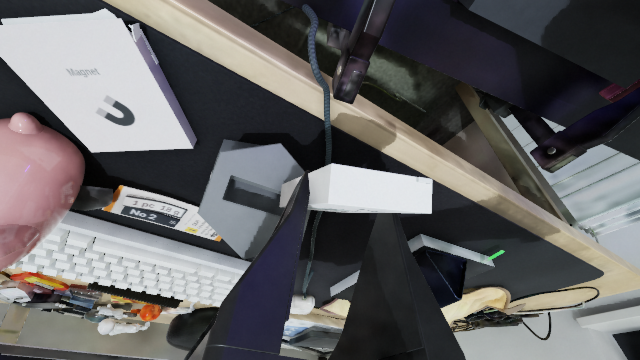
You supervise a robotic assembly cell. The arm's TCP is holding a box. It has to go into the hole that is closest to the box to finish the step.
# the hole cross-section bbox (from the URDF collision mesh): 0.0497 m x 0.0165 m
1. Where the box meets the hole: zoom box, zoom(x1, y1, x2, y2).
zoom(100, 20, 440, 360)
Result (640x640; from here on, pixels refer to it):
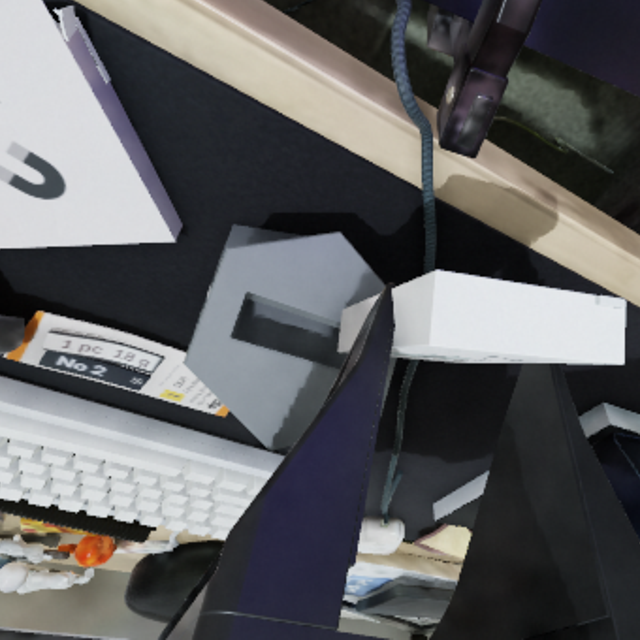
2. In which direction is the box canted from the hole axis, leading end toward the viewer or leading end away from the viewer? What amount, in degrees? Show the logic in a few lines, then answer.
If it were straight, the box would be seen about 24° from end-on
It's seen about 20° from end-on
Its rear end leans 24 - 20 = 4° toward the viewer, so its leading end points away from the viewer
Final answer: 4° away
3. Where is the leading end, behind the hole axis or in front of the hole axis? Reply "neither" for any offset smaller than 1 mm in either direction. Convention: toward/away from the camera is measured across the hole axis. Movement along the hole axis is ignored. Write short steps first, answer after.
Leading end at (402, 337), hole at (307, 336)
Gap along the axis ≈ 4.7 mm
Pushed straight in, it lands at (398, 337)
Its miss has a component of 89.7 px away from the viewer
Scale that way ≈ 2.58 px/mm
Offset = 89.7 / 2.58 = 34.8 mm
Final answer: Behind
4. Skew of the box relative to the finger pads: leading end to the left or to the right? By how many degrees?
0°
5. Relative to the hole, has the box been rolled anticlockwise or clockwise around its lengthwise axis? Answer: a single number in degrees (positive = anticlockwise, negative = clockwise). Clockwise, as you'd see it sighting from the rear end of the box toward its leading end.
11
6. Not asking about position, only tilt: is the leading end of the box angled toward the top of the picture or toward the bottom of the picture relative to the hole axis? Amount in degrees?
1° down
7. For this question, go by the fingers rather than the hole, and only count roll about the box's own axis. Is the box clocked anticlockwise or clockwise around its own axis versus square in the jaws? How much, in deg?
12° anticlockwise
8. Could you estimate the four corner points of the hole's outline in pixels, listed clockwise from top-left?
(246, 291), (376, 334), (364, 377), (230, 337)
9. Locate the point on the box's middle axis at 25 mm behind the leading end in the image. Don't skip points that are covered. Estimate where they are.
(428, 334)
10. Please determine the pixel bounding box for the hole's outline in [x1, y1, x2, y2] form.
[230, 291, 376, 377]
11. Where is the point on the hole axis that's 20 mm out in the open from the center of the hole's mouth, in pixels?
(321, 334)
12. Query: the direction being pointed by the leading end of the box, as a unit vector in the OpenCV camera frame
[-0.35, 0.11, 0.93]
